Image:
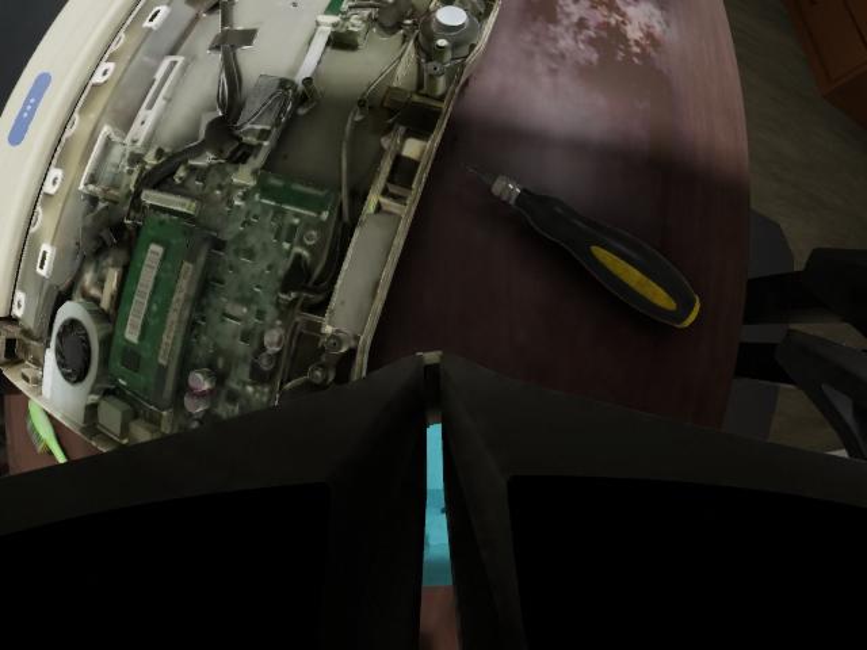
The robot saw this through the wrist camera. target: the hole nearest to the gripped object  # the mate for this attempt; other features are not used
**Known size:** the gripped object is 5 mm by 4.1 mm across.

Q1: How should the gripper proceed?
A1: Swing the gripped object's back end 2° away from the camera, pivoting on its leading end. Turn it 11° clockwise, as seen from its back end. Then slide it straight in.
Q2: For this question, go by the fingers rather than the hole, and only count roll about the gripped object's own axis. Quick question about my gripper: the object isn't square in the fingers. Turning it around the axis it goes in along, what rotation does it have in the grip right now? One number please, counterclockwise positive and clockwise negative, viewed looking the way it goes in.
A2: 12°
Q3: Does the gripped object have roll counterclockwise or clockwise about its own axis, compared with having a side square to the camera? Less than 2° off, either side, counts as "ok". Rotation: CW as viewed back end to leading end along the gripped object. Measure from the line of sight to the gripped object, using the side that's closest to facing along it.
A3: counterclockwise
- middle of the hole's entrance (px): [438, 501]
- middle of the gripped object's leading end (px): [433, 420]
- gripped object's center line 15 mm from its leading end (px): [431, 368]
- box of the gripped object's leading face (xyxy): [420, 412, 446, 429]
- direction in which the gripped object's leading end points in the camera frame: [0.02, 0.83, 0.56]
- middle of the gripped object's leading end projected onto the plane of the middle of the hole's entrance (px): [438, 497]
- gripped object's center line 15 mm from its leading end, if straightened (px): [430, 366]
